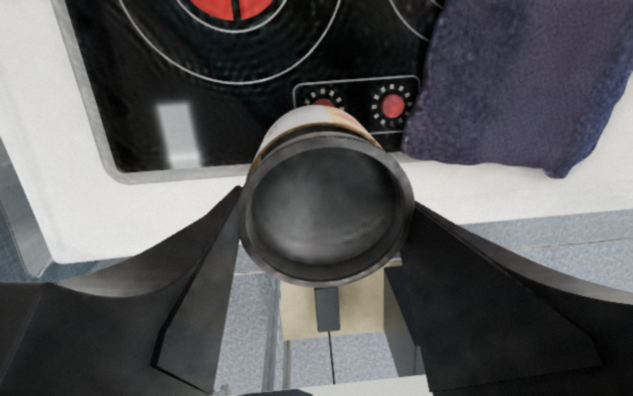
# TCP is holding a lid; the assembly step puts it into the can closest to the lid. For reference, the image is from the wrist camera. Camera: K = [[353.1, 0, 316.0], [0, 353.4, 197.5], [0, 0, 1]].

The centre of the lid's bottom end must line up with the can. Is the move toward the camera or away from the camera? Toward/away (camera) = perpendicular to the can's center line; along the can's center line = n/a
Away

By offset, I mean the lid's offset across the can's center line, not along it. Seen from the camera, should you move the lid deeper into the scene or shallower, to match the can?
Deeper

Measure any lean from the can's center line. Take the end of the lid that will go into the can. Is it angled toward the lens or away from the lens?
Toward the lens
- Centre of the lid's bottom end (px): [323, 204]
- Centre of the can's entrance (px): [322, 199]
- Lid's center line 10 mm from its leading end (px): [326, 218]
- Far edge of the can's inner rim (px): [333, 261]
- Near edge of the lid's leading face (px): [310, 132]
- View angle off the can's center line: 24°
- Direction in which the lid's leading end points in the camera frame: [-0.09, -0.50, 0.86]
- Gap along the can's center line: 7.1 mm
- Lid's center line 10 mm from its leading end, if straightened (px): [325, 215]
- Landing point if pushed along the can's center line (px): [322, 197]
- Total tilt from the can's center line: 7°
